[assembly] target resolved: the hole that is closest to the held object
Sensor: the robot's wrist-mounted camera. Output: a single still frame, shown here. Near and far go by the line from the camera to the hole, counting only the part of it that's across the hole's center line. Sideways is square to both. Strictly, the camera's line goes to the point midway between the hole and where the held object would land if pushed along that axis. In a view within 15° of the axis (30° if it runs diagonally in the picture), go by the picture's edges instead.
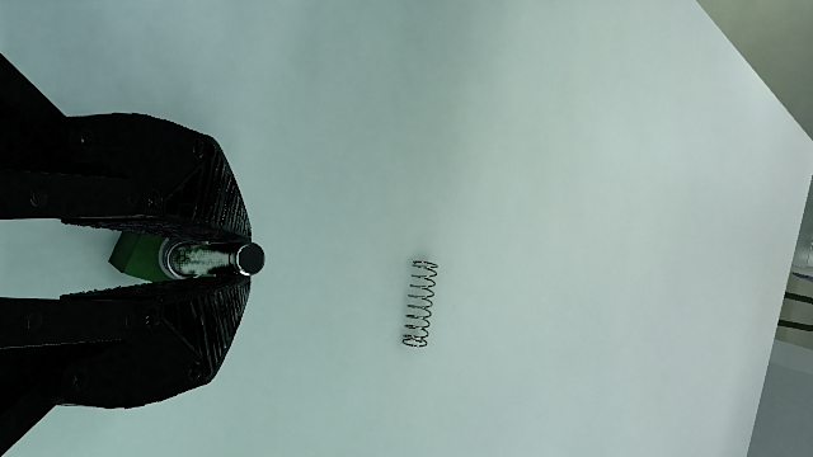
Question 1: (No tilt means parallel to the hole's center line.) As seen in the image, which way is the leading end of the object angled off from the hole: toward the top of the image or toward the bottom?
bottom
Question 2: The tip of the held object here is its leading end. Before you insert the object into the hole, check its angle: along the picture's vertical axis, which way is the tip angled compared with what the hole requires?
Down
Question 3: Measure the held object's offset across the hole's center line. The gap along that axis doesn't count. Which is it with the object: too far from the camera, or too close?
Too close to the camera, 2.5 mm.
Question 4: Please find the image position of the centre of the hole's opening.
[186, 255]
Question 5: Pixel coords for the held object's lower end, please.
[184, 259]
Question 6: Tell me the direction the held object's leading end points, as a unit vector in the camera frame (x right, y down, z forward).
[-0.66, 0.05, 0.75]
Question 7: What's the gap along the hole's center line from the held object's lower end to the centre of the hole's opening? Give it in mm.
7.8 mm
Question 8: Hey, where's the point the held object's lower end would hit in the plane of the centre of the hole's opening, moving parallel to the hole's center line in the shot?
[177, 256]
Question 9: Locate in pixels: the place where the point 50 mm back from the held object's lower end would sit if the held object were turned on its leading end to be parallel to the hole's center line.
[234, 288]
